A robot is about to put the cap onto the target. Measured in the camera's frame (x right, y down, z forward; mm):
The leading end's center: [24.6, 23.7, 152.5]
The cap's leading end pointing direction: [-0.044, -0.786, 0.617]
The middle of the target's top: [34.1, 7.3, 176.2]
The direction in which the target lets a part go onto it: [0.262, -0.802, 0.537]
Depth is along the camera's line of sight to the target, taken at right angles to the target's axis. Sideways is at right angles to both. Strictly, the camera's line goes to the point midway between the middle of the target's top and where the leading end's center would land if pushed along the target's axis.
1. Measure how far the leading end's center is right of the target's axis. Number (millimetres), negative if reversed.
-1.6
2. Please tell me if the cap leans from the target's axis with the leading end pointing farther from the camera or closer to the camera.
farther
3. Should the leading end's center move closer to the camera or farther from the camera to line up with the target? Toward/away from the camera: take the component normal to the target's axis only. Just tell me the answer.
farther
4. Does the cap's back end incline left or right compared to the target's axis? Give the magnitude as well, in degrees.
right, 18°
